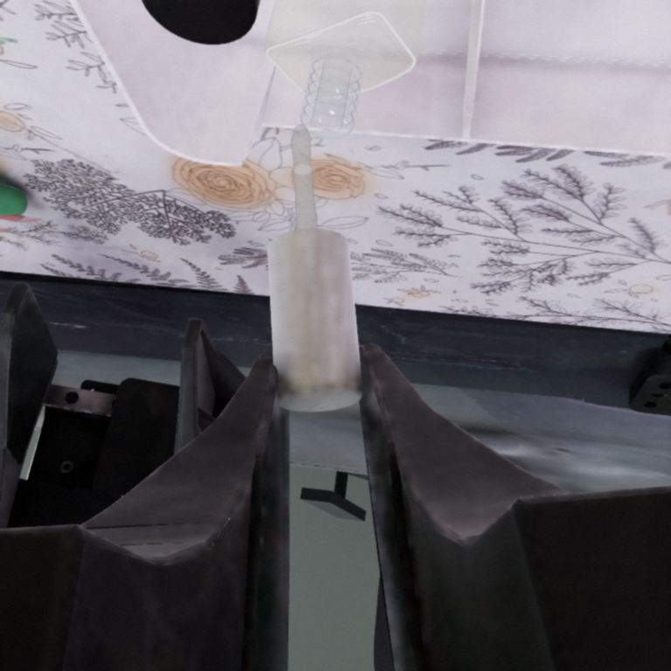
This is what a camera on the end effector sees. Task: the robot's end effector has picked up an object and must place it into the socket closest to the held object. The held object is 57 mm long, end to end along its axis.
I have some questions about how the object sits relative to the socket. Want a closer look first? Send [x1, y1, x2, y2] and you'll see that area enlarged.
[190, 60, 410, 280]
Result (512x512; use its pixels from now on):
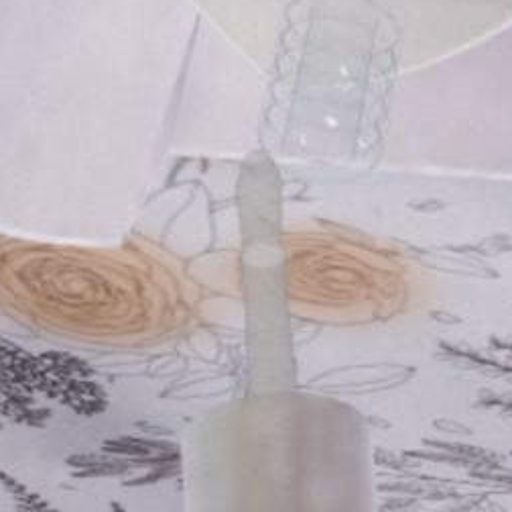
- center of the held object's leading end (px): [256, 156]
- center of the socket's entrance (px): [318, 150]
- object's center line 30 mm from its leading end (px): [278, 469]
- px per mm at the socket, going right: 11.2
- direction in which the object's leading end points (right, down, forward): [-0.08, -0.93, 0.35]
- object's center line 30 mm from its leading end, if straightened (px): [190, 468]
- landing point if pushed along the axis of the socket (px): [264, 114]
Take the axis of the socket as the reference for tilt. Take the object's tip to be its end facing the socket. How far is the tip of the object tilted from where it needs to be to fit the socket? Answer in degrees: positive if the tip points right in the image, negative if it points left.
-13°
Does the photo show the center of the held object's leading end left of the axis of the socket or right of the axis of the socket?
left
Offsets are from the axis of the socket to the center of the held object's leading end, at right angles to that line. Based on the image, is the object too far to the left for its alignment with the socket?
Yes
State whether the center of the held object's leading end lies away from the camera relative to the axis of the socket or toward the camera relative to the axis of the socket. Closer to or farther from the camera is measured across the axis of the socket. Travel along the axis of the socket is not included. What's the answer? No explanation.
toward
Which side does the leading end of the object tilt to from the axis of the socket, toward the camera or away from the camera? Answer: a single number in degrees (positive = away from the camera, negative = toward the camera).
3
